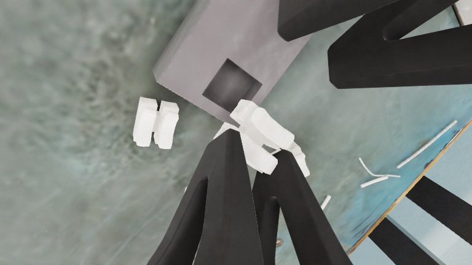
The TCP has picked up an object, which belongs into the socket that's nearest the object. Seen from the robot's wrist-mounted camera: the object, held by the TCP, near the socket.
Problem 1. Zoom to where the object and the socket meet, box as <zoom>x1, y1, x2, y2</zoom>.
<zoom>140, 10, 340, 210</zoom>
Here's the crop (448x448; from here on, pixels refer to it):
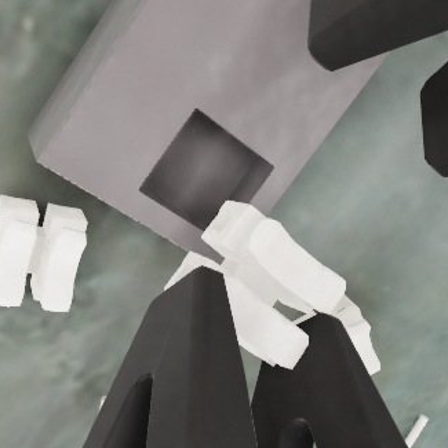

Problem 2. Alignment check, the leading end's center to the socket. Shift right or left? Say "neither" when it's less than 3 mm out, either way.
Right

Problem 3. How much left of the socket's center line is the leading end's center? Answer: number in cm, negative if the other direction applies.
0.46

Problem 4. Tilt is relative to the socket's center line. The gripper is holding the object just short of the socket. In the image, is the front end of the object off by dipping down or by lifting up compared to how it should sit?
down

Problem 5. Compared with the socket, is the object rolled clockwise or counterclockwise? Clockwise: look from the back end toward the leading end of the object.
Clockwise

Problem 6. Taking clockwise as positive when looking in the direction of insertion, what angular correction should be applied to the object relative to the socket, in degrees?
-6°

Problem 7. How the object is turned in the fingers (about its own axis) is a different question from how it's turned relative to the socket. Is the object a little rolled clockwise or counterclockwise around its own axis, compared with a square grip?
Clockwise

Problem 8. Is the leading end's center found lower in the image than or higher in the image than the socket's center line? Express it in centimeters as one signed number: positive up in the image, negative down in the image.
-0.74

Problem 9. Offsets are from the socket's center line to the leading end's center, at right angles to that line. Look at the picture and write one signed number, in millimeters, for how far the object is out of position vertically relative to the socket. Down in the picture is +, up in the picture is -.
+7.4 mm

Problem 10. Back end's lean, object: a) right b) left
a

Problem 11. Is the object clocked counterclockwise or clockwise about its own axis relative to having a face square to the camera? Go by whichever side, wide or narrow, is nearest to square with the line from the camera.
Clockwise
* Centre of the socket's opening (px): [208, 178]
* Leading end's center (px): [237, 278]
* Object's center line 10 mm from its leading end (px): [268, 291]
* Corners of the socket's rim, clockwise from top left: [196, 106], [275, 167], [220, 242], [137, 190]
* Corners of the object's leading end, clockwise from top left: [226, 198], [307, 268], [248, 352], [161, 288]
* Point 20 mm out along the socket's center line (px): [248, 215]
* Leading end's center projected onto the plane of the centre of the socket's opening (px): [186, 217]
